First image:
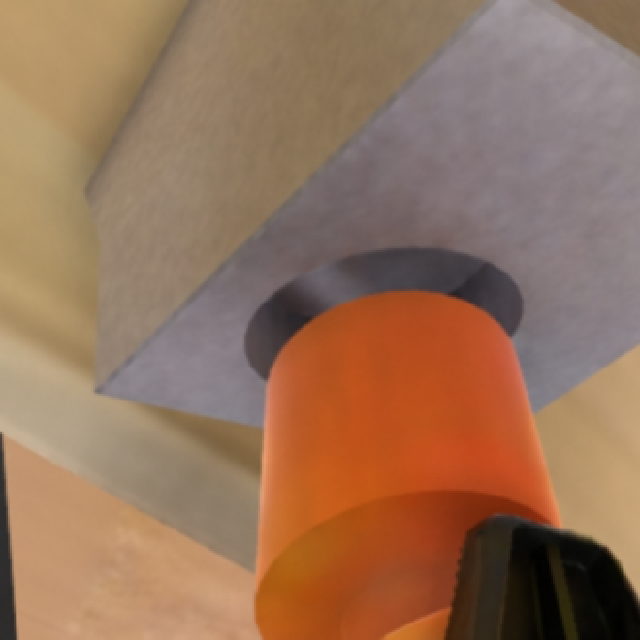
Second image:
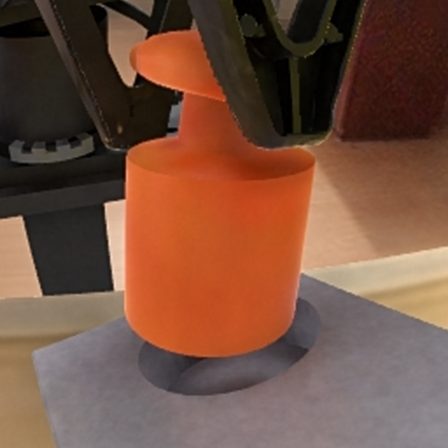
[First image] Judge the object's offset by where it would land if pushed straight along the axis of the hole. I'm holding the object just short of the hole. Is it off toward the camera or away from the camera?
It's off away from the camera.
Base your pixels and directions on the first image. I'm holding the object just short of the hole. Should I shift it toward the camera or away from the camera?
I should shift it toward the camera.
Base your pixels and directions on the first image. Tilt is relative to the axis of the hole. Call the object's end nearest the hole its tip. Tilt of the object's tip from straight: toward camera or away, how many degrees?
Away, 16°
